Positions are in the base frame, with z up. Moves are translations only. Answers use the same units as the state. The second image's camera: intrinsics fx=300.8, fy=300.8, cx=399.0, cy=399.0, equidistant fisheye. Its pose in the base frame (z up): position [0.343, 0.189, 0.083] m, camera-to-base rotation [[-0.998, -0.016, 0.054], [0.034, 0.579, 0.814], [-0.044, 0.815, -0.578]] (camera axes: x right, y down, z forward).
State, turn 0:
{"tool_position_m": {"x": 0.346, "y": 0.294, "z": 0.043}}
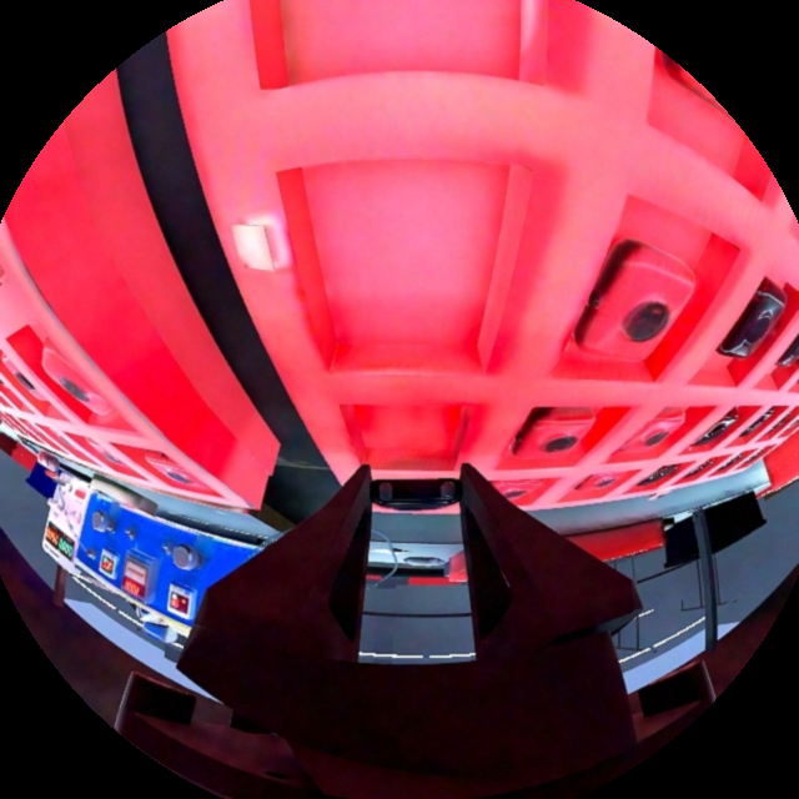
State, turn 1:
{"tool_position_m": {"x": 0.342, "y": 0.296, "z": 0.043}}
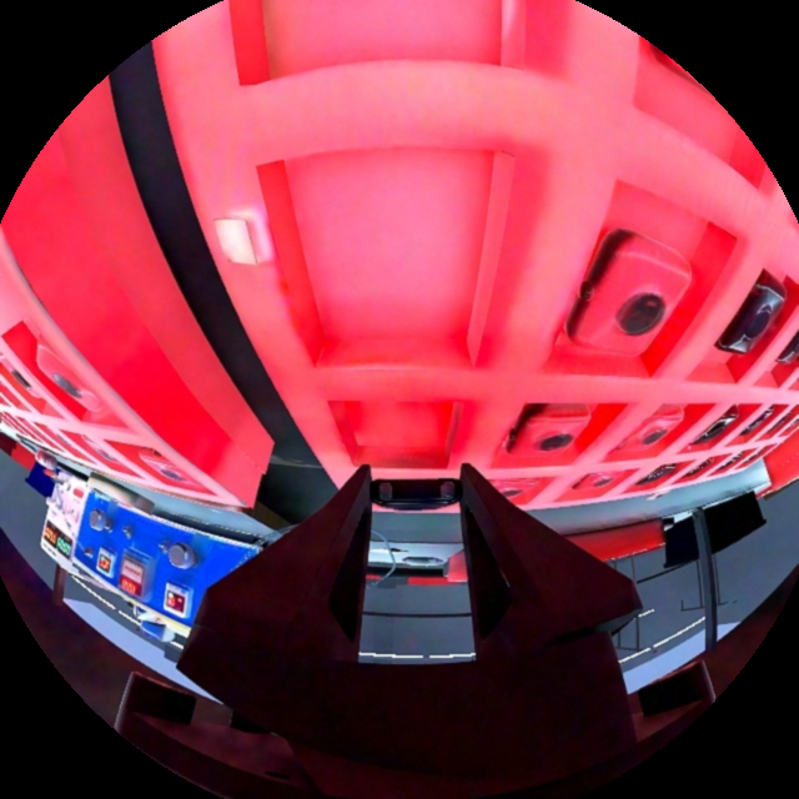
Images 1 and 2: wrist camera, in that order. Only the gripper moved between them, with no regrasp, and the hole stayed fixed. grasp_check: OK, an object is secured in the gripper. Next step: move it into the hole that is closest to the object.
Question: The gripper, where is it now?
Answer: {"x": 0.342, "y": 0.296, "z": 0.043}

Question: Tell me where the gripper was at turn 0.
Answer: {"x": 0.346, "y": 0.294, "z": 0.043}

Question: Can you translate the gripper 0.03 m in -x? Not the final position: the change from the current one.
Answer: {"x": -0.030, "y": 0.000, "z": 0.000}
